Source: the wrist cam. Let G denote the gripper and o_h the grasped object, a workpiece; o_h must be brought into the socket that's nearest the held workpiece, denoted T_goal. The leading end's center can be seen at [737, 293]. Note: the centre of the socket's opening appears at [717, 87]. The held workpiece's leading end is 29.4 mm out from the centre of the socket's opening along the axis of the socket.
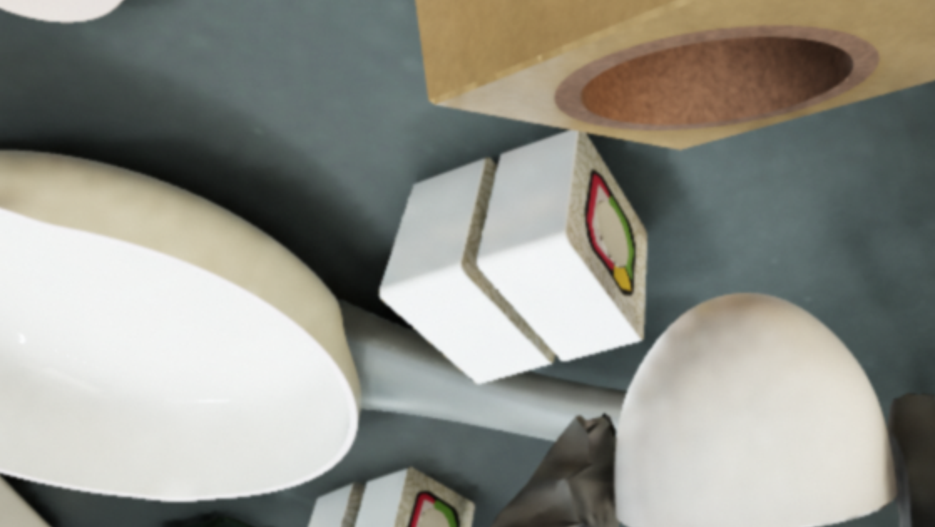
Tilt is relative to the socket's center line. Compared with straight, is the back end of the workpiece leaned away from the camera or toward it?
Toward the camera
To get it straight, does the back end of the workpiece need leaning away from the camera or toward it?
Away from the camera
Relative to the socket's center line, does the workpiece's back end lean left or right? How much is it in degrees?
left, 2°
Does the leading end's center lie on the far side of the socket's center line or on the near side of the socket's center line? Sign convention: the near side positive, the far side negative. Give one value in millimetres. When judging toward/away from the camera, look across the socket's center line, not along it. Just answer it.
0.6
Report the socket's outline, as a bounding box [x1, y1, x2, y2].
[580, 37, 853, 124]
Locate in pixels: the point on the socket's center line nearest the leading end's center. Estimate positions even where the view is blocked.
[742, 293]
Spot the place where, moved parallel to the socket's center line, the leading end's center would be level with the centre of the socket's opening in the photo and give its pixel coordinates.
[712, 87]
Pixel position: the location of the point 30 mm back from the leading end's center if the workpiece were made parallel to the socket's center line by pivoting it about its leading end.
[762, 501]
